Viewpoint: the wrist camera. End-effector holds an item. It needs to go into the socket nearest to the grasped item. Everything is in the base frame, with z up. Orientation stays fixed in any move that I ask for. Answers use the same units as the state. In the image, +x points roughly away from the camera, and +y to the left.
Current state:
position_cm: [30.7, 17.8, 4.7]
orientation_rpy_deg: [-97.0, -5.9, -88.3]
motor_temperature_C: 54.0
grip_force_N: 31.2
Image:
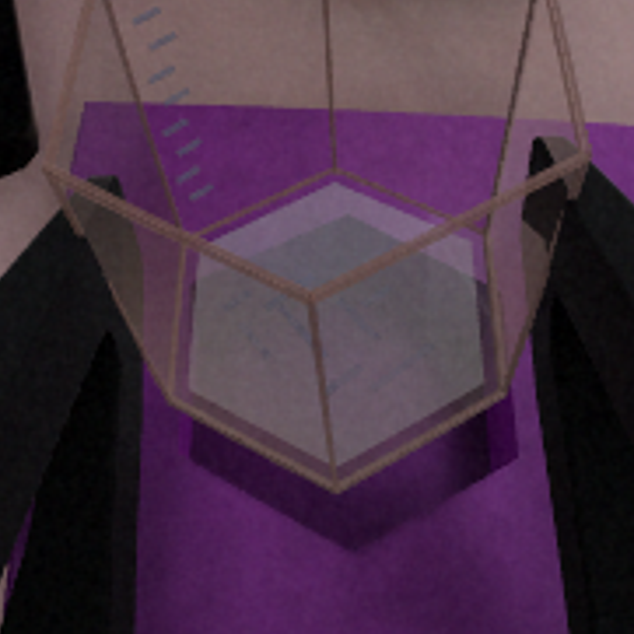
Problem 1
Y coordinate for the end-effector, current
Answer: 17.8 cm
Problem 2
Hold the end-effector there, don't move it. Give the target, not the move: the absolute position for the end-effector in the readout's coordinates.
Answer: [30.7, 17.8, 4.7]
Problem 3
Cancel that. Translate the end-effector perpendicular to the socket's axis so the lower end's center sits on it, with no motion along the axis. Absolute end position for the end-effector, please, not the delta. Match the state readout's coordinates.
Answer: [30.3, 17.6, 4.7]
